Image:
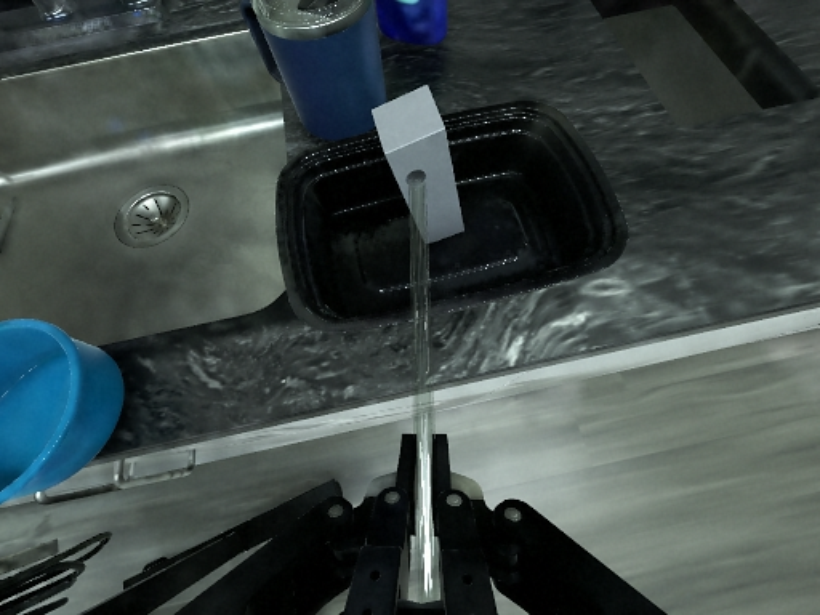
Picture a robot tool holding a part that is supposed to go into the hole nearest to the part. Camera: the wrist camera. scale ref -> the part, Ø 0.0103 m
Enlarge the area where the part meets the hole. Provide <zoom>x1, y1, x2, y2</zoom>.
<zoom>340, 90, 510, 260</zoom>
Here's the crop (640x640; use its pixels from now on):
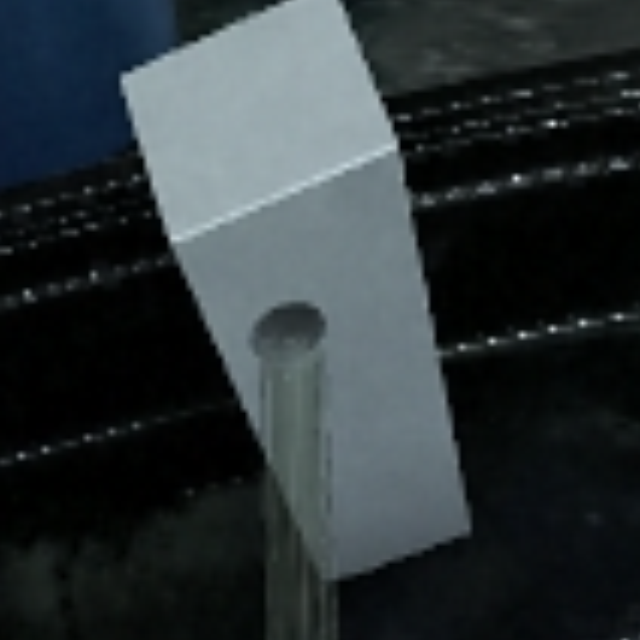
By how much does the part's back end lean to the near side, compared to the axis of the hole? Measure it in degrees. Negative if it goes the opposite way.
-1
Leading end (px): (293, 355)
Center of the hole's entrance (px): (287, 333)
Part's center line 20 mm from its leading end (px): (296, 464)
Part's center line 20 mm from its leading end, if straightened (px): (327, 455)
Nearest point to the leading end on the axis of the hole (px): (293, 351)
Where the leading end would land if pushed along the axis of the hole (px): (287, 337)
